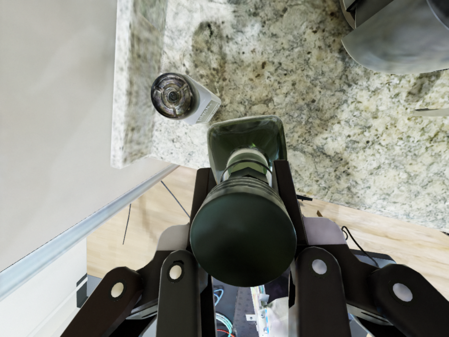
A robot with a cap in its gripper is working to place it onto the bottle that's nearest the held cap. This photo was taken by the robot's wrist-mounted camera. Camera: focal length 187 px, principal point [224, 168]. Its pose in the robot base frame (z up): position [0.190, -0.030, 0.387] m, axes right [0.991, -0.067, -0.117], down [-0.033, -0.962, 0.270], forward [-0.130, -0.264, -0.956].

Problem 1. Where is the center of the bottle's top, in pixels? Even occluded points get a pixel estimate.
[247, 200]
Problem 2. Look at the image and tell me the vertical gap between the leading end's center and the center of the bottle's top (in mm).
19.7
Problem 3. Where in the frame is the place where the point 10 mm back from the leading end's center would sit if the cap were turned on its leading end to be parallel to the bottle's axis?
[242, 231]
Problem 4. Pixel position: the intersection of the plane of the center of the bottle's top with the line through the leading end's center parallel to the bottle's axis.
[243, 194]
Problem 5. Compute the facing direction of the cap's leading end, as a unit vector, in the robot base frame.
[0.01, -0.04, -1.00]
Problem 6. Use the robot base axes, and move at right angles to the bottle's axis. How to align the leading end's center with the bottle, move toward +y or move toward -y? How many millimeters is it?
2.8 mm -y
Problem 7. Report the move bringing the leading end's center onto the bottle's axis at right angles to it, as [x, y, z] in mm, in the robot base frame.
[1.4, -2.8, 0.0]
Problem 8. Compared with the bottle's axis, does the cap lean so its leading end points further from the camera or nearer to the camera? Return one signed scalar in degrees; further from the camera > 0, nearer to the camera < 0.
3
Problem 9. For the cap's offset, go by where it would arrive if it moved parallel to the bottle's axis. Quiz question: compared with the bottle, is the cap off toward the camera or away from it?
Toward it
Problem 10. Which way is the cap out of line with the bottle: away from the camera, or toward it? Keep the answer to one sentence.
It is out of line toward the camera.
